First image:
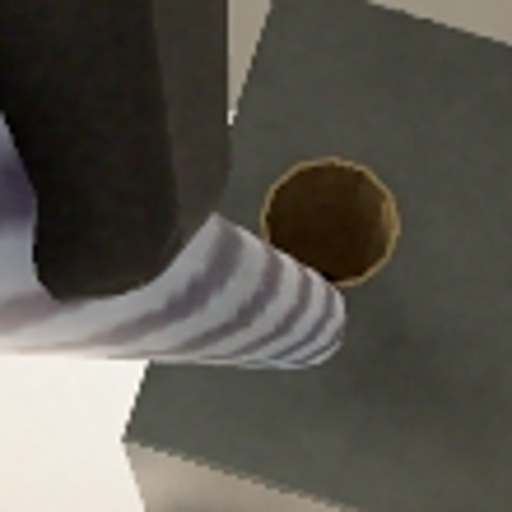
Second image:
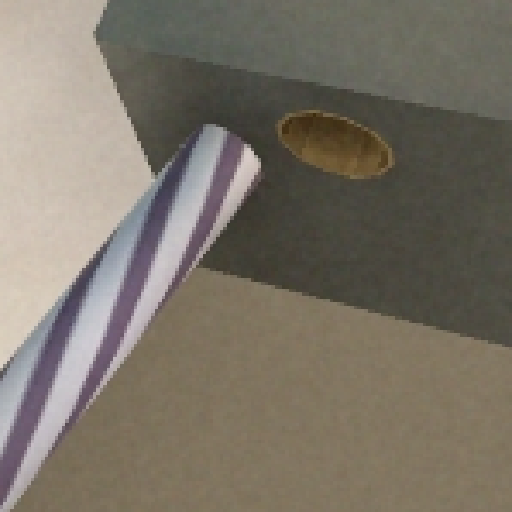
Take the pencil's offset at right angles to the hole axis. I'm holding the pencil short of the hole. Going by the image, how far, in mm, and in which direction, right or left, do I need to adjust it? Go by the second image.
8.5 mm, right

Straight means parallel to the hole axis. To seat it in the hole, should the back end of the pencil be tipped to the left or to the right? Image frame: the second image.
right

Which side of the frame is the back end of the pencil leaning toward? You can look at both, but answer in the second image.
Left

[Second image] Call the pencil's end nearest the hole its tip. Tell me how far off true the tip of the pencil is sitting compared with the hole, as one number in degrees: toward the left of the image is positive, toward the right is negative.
-15°

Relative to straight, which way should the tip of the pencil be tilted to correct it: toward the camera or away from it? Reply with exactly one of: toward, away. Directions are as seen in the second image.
toward

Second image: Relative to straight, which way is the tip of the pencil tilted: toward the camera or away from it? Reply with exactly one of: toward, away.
away

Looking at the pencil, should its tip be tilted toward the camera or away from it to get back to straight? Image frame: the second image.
toward

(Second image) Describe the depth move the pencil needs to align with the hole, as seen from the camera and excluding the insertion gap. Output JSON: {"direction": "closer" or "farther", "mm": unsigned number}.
{"direction": "closer", "mm": 2.6}

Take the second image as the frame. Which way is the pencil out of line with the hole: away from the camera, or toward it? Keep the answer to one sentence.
It is out of line away from the camera.

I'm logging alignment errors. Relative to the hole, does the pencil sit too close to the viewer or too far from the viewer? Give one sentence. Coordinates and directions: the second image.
It sits too far from the viewer.
